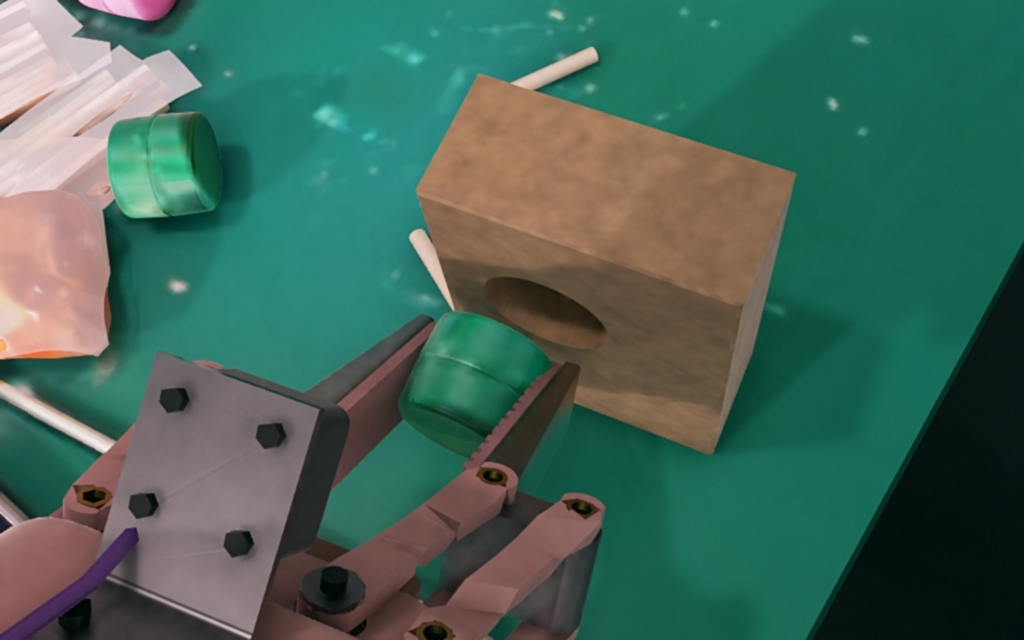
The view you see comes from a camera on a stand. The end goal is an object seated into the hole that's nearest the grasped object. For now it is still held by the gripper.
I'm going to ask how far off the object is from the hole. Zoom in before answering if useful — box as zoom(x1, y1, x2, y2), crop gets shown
zoom(370, 240, 640, 510)
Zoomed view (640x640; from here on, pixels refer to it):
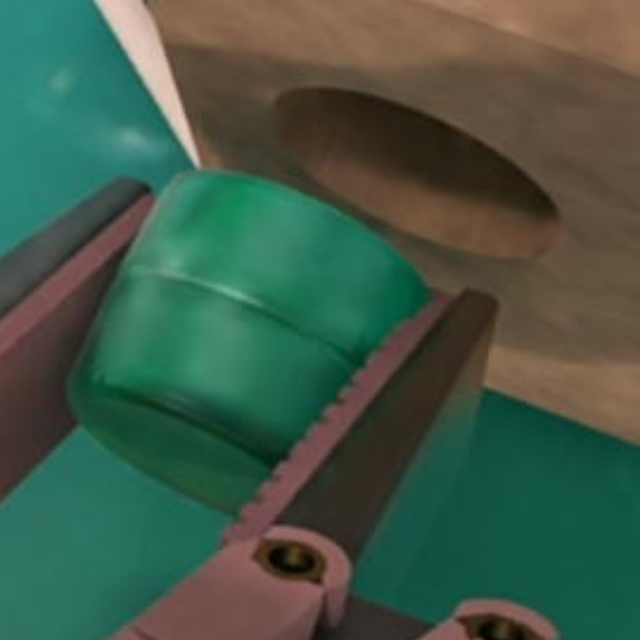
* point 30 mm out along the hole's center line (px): (297, 425)
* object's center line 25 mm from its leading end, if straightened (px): (203, 454)
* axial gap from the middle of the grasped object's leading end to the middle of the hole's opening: 10.5 mm
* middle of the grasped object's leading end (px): (304, 245)
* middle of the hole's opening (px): (415, 175)
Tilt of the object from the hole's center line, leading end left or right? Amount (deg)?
right, 1°
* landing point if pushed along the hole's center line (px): (344, 162)
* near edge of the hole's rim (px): (443, 120)
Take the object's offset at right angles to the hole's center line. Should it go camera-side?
Yes.
